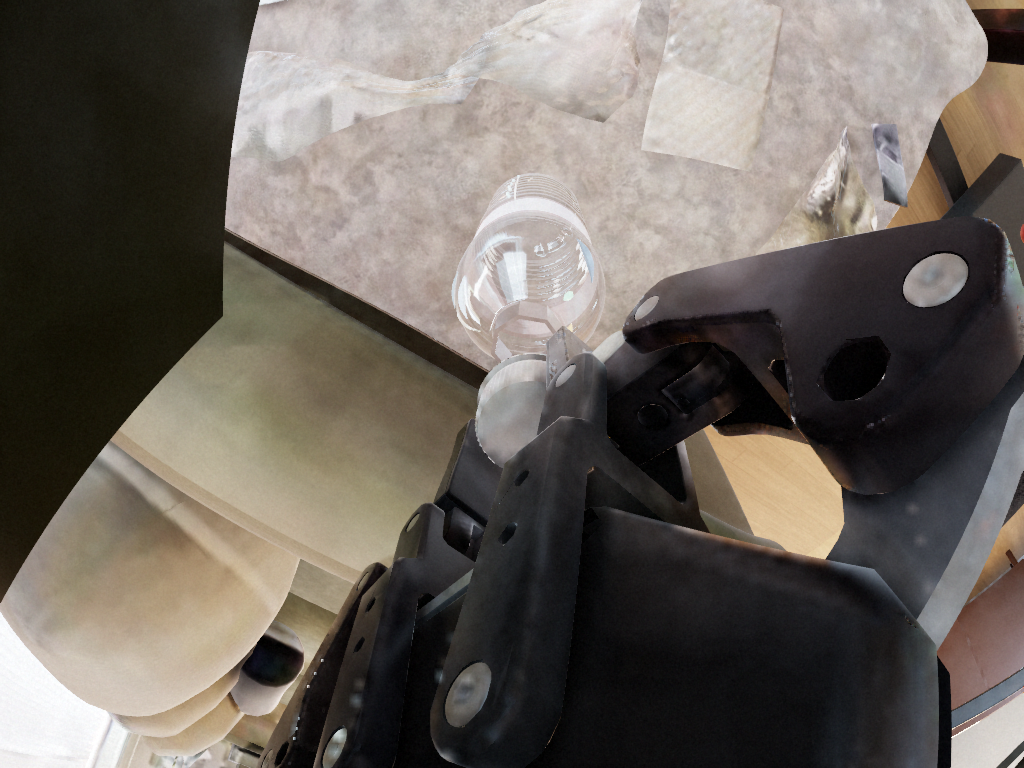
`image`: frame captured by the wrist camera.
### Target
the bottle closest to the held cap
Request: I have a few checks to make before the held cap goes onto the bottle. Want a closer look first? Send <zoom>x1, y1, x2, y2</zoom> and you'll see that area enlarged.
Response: <zoom>410, 240, 620, 450</zoom>
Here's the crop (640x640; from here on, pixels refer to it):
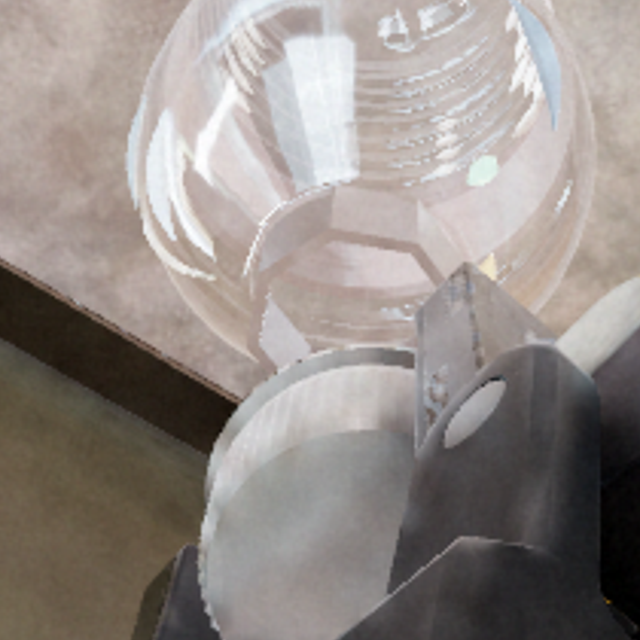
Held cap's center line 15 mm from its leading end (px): x=370, y=579
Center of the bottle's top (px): x=355, y=328
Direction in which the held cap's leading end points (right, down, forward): [0.05, -0.37, 0.93]
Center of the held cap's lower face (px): x=373, y=503
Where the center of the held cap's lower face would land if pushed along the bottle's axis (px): x=378, y=336
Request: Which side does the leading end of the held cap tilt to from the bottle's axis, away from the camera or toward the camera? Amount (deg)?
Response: Away, 12°
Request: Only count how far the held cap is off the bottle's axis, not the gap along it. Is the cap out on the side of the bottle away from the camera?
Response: Yes
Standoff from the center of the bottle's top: 30.7 mm
